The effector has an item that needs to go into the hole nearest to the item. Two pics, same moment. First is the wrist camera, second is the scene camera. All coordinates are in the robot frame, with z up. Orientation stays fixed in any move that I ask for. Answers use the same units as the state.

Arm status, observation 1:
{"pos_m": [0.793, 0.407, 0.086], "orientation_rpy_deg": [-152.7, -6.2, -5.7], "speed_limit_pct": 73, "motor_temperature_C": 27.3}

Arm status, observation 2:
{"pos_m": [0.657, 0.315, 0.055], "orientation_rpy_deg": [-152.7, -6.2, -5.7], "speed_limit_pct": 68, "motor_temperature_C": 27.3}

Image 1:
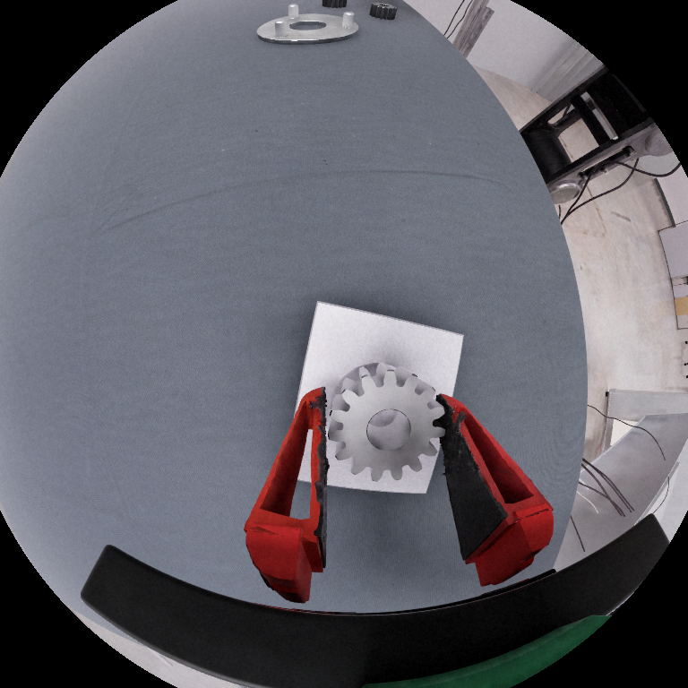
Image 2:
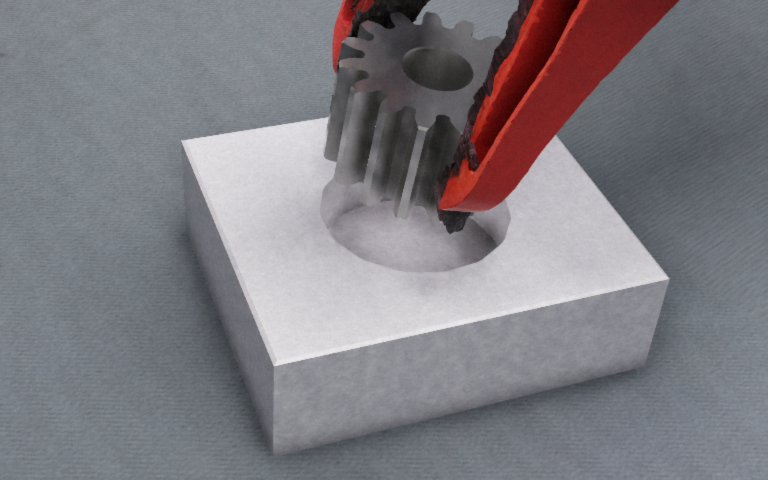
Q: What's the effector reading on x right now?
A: 0.657 m
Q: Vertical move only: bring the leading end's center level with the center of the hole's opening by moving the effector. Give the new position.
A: [0.657, 0.315, 0.039]
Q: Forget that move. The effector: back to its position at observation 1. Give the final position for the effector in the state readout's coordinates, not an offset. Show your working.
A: Now at [0.657, 0.315, 0.055]
Move by [0.136, 0.092, 0.031]
x: 0.657 + 0.136 = 0.793
y: 0.315 + 0.092 = 0.407
z: 0.055 + 0.031 = 0.086
So: [0.793, 0.407, 0.086]
